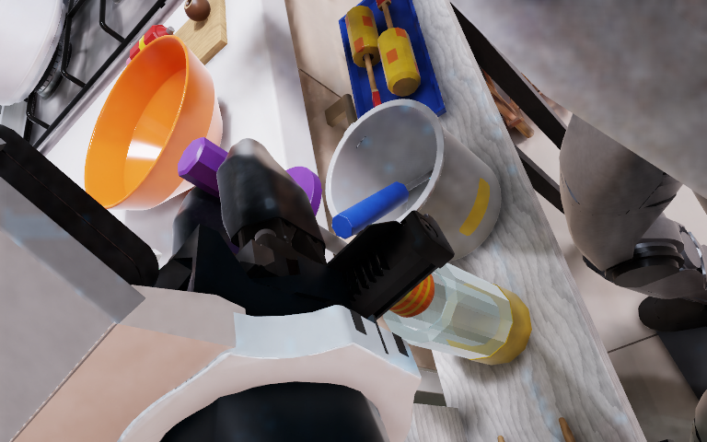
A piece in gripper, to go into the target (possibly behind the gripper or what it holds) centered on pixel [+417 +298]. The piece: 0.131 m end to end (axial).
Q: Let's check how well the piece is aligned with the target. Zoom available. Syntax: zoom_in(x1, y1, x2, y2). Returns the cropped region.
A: zoom_in(250, 140, 520, 410)
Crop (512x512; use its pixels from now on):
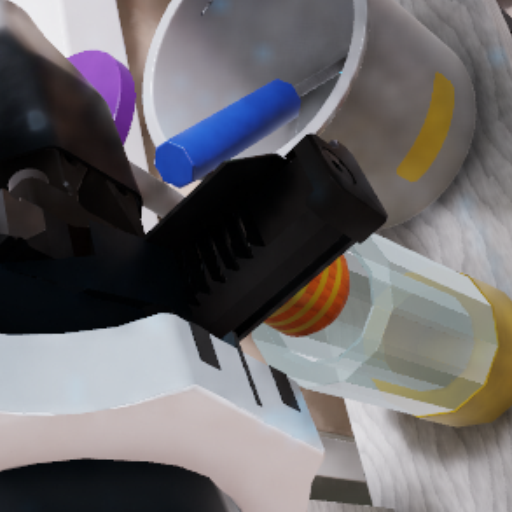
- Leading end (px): (316, 294)
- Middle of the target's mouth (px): (317, 301)
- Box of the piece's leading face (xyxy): [281, 253, 353, 336]
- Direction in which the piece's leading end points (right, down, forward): [0.68, 0.45, 0.58]
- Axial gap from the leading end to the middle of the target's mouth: 13.5 mm
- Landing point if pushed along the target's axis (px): (344, 304)
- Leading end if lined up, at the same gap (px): (288, 290)
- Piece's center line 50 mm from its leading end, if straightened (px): (191, 249)
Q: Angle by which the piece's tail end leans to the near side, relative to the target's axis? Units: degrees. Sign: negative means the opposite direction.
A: -8
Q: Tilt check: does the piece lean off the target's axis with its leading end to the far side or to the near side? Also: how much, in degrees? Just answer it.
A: Near side, 8 deg
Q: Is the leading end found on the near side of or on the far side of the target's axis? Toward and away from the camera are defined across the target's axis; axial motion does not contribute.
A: Near side
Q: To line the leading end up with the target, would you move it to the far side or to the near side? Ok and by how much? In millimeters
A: Far side, 8.9 mm
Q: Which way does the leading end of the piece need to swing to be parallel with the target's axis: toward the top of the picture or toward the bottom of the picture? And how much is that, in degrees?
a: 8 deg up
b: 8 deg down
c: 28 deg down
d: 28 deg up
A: a
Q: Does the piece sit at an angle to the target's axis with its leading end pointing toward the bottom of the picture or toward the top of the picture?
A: Down
